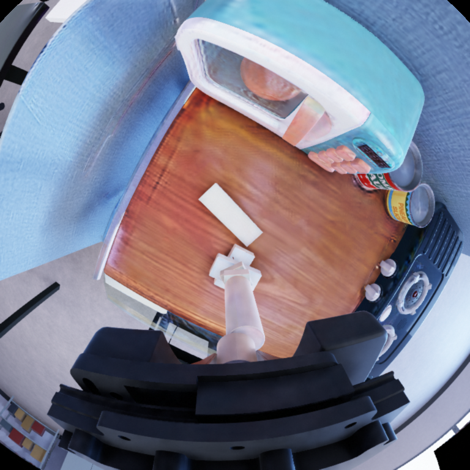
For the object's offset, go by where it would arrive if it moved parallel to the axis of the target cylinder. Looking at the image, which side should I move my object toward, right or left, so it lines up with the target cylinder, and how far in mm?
Right, 8.1 mm

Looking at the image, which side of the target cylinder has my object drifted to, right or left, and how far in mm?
Left, 8.1 mm

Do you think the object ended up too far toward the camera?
No

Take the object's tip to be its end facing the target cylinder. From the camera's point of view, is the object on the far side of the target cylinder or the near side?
The far side

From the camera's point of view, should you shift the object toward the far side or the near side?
The near side

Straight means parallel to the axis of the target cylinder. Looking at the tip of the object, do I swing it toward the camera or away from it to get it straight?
Toward
